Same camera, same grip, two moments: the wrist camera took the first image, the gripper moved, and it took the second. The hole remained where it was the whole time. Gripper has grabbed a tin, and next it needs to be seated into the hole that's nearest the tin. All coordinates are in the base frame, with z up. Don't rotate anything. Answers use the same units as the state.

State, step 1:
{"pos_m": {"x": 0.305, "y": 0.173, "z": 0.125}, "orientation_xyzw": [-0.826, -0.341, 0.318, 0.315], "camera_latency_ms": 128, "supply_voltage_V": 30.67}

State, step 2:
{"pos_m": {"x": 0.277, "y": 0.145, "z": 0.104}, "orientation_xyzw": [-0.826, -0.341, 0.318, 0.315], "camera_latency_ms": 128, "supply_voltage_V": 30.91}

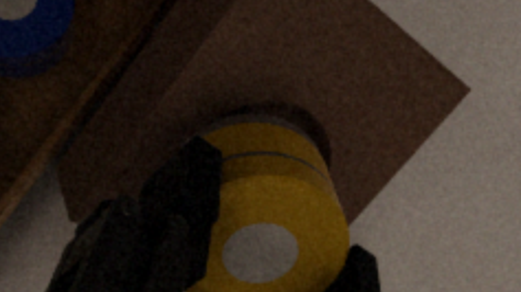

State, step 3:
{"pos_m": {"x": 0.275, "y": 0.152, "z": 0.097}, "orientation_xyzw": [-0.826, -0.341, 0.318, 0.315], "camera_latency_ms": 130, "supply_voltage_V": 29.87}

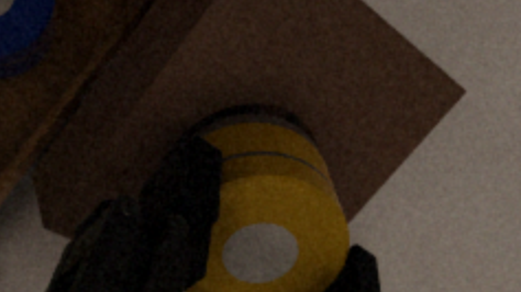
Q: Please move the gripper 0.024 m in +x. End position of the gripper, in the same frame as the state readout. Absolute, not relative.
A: {"x": 0.299, "y": 0.152, "z": 0.097}
